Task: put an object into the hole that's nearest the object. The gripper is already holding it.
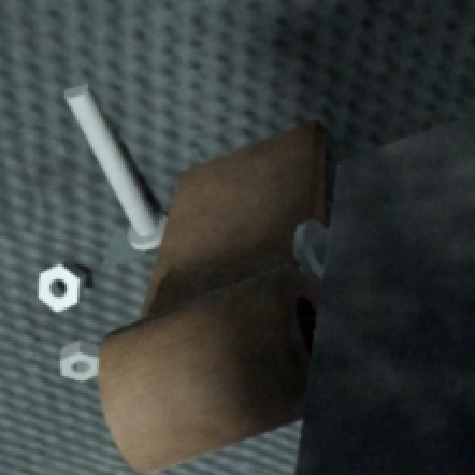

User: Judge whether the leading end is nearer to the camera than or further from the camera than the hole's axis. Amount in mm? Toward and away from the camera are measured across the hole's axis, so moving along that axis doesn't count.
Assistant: nearer, 2.4 mm
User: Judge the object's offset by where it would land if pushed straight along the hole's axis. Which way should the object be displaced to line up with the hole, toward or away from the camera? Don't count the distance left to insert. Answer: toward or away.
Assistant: away
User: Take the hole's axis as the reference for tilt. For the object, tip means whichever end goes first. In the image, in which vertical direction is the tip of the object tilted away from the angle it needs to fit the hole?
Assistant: Up
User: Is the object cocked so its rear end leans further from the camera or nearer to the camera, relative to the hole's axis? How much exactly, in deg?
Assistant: nearer, 12.7°
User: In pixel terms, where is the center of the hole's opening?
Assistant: (313, 333)
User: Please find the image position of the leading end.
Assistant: (303, 255)
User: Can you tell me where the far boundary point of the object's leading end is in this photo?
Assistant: (317, 251)
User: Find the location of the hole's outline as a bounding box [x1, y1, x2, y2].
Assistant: [296, 295, 329, 373]
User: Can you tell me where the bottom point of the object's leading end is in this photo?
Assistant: (311, 285)
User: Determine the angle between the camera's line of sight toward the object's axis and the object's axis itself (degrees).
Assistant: 61.2°
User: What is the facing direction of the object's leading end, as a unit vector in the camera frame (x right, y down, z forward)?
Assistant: [-0.86, 0.36, 0.37]
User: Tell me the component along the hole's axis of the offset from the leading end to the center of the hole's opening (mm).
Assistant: 2.8 mm
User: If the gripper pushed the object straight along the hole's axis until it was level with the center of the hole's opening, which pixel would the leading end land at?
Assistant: (284, 262)
